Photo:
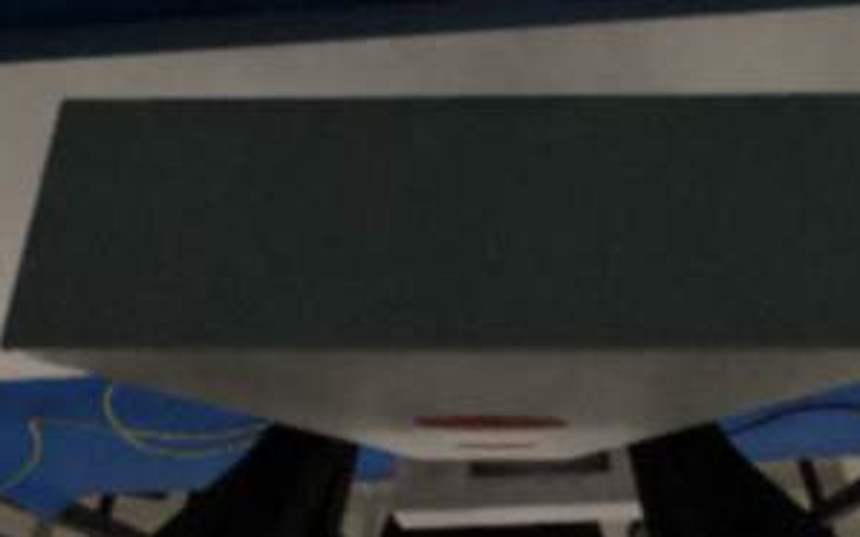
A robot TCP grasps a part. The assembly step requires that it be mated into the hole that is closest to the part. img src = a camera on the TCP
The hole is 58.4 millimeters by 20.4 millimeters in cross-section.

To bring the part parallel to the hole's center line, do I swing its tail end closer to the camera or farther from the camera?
farther
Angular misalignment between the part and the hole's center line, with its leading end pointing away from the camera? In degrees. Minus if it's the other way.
15
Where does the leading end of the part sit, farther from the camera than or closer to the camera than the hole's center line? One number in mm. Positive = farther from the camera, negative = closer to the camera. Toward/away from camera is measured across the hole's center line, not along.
-4.6
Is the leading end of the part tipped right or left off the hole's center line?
left
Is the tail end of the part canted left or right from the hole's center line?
right
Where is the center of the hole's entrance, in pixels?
(537, 449)
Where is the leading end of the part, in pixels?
(494, 437)
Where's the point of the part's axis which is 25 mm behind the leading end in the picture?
(493, 432)
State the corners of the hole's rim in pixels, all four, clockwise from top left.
(466, 428), (604, 422), (611, 471), (467, 477)
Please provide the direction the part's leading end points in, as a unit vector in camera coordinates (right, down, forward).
[0.02, 0.33, 0.94]
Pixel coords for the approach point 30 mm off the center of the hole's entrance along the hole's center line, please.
(539, 424)
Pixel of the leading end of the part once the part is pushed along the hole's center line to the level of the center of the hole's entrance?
(495, 458)
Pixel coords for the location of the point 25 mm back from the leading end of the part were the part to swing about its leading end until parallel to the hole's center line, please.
(492, 413)
